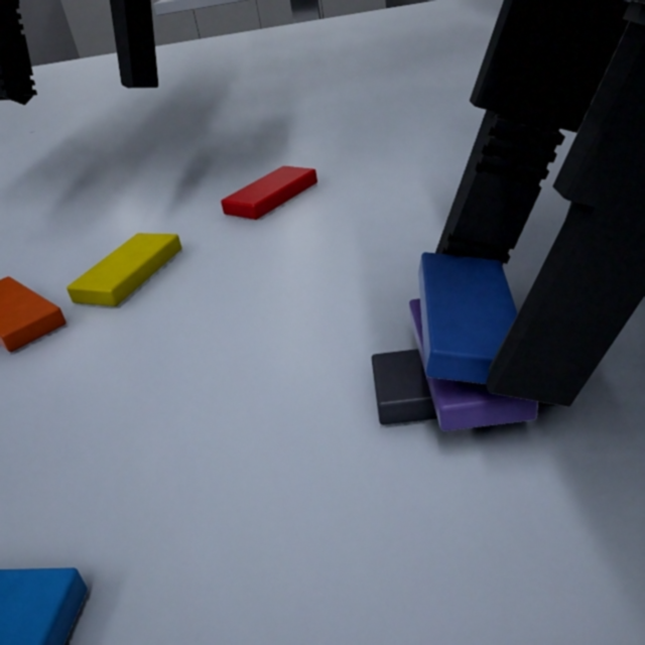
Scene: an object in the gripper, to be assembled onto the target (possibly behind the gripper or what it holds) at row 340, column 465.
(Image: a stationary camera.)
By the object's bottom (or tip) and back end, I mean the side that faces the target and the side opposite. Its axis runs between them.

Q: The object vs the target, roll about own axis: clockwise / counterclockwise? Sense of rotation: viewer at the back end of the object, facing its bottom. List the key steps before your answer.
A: Across its bottom, its midline runs from [420, 319] to [508, 330]
Matched to the target, that would run from [421, 322] to [507, 327]
So it's rolled about 7° clockwise
Answer: Clockwise
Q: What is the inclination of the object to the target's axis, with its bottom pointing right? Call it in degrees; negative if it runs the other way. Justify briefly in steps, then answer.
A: Bottom at [464, 324]
10 mm back along its center line: [474, 285]
If it were straight, that would be at [463, 286]
The difference has a component of 10.4 px right
At about 4.81 px/mm, that's 10.4 / 4.81 = 2.2 mm
Its back end leans asin(2.2 / 10) = 13° that way, so its bottom points left
Answer: -13
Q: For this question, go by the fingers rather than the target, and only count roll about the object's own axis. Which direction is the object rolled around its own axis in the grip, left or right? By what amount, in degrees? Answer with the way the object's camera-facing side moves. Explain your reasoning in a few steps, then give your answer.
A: Across its bottom, its midline runs from [420, 319] to [508, 330]
Square in the fingers, that would run from [421, 323] to [507, 326]
So it's rolled about 7° left
Answer: Left, 7°
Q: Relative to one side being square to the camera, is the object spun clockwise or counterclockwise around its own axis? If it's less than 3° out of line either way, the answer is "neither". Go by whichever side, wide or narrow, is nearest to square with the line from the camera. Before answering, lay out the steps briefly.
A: Across its bottom, its midline runs from [420, 319] to [508, 330]
Square to the camera, that would run from [421, 315] to [509, 335]
So it's rolled about 13° counterclockwise
Answer: Counterclockwise
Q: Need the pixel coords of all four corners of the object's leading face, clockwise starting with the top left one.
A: [417, 274], [495, 283], [526, 391], [425, 378]
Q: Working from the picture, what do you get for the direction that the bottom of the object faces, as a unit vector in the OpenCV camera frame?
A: [-0.08, 0.84, 0.54]
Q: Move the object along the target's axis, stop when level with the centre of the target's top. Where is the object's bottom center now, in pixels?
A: [465, 340]
